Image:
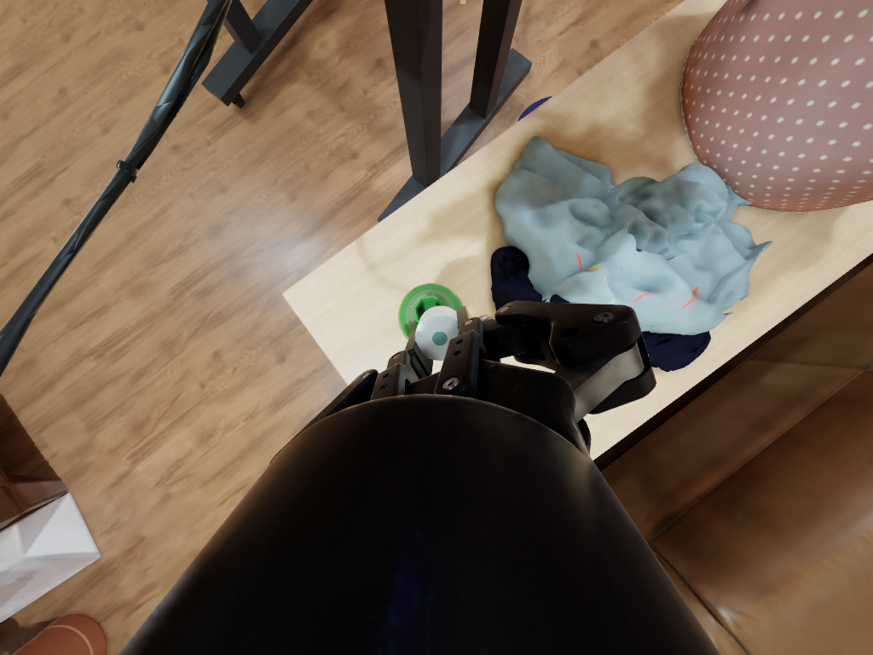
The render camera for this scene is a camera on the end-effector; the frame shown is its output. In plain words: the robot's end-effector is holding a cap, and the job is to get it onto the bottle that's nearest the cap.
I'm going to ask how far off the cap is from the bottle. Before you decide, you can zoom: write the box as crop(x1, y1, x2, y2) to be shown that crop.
crop(390, 270, 490, 370)
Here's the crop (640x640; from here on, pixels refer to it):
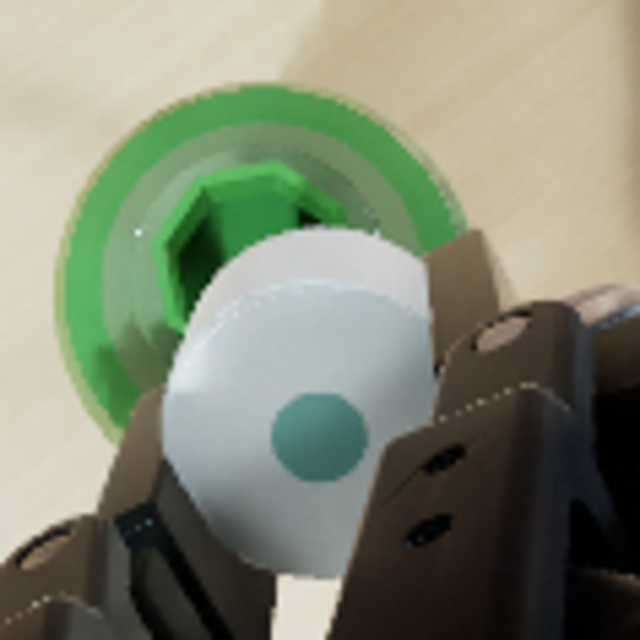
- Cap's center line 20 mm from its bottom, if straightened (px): (329, 360)
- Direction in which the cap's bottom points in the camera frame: [0.05, -0.33, 0.94]
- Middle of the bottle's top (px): (255, 264)
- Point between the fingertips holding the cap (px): (350, 391)
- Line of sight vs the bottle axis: 5 deg
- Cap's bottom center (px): (326, 364)
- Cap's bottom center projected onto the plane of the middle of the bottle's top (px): (324, 367)
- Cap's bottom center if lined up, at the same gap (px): (249, 250)
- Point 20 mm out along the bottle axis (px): (249, 249)
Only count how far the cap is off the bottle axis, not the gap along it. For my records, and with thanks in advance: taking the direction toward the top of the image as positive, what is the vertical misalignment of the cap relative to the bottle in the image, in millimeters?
-12 mm
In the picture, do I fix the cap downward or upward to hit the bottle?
Fix it upward in the picture.
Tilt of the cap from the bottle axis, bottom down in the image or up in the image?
Up
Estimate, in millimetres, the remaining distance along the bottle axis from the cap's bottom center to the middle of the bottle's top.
Can't tell exactly from nearly end-on: probably 10 to 29 mm. A side view would help.
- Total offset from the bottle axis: 14 mm
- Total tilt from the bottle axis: 20 deg
